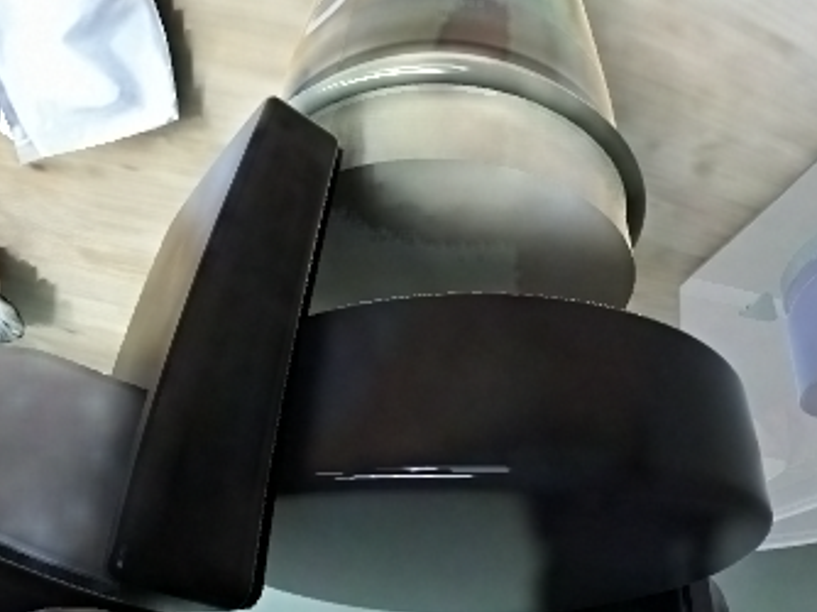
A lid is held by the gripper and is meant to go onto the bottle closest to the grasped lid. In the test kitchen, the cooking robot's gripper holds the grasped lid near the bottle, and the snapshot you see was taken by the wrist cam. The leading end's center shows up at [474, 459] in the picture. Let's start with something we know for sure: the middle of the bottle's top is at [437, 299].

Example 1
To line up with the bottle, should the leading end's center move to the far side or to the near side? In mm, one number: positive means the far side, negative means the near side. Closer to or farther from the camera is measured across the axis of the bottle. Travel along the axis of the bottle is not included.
4.1
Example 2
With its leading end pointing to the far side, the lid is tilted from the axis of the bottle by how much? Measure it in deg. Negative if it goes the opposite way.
6.8
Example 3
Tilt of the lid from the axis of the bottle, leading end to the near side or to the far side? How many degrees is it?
far side, 6.8 degrees
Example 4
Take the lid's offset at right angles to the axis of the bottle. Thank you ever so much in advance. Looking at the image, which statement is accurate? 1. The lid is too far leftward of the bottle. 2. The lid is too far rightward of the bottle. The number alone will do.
2
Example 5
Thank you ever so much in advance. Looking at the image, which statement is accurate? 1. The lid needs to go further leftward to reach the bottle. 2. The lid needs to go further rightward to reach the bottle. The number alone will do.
1
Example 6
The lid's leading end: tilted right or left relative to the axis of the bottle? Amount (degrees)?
right, 0.3 degrees
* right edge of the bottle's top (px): [630, 302]
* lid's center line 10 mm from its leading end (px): [474, 564]
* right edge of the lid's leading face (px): [724, 452]
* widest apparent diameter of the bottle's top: 393 px
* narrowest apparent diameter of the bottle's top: 221 px
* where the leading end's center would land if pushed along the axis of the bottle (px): [474, 280]
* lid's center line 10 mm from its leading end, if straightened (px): [474, 566]
